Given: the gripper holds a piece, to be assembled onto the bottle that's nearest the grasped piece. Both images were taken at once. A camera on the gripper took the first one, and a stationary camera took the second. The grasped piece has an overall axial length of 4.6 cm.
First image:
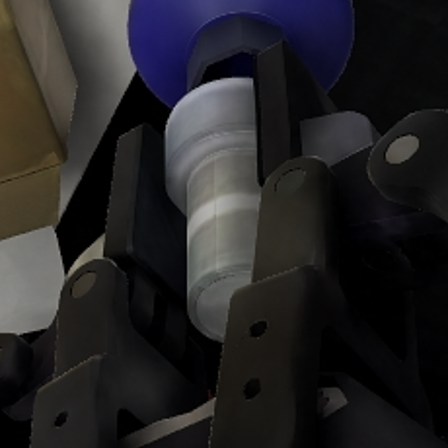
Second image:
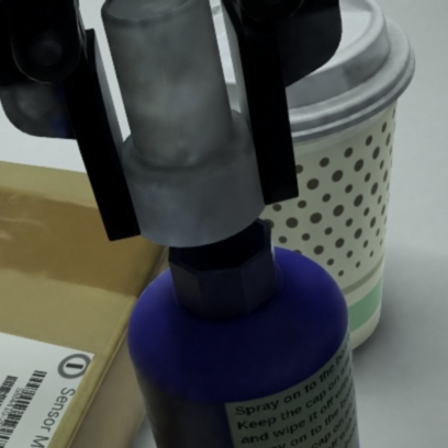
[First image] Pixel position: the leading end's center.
(238, 135)
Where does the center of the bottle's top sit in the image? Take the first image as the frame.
(244, 93)
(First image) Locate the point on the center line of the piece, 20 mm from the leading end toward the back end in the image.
(241, 204)
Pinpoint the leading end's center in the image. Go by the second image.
(199, 204)
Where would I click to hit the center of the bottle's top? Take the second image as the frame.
(219, 241)
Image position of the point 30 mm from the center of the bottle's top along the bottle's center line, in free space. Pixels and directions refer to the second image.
(195, 119)
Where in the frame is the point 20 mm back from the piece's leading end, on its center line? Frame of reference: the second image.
(180, 121)
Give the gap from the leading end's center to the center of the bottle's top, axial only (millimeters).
11.2 mm
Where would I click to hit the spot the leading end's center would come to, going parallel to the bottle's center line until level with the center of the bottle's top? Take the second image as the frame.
(208, 246)
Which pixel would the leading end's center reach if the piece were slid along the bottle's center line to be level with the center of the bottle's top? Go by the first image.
(236, 102)
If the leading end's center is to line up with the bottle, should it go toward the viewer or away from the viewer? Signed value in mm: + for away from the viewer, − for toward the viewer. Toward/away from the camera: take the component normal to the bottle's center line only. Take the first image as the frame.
-2.1
